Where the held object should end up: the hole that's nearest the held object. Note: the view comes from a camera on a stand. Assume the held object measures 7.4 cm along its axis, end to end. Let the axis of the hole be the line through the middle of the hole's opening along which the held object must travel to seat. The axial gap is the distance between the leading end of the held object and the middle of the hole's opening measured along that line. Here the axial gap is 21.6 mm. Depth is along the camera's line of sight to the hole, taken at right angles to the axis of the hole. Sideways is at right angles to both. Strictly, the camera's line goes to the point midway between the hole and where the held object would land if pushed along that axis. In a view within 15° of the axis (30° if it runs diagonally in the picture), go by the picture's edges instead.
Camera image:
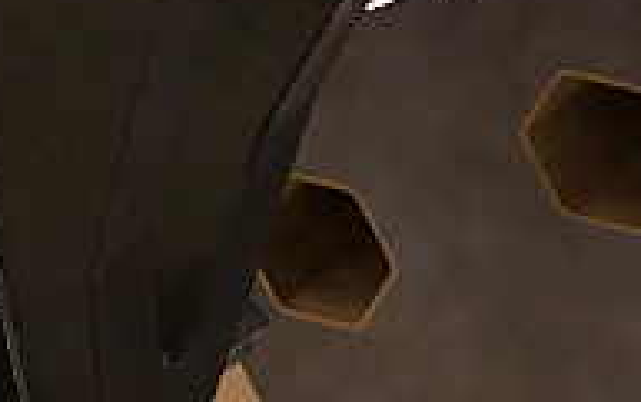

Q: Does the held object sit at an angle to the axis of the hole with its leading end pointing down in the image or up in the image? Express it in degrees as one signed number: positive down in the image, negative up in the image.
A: 1
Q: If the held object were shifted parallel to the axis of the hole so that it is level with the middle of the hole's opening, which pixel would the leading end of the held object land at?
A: (362,201)
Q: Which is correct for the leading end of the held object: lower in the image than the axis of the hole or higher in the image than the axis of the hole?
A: higher
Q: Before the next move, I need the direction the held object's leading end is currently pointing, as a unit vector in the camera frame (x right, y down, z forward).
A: [0.40, -0.35, 0.84]
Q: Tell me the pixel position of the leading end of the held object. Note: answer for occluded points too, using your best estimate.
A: (228,309)
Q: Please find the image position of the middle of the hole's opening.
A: (317,250)
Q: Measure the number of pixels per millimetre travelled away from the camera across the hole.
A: 8.6
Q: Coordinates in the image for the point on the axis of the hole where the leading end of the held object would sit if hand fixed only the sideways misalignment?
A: (182,358)
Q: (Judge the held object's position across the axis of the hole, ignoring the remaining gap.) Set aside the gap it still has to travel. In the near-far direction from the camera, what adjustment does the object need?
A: Move it farther from the camera.
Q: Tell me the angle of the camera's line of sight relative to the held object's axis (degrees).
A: 37°
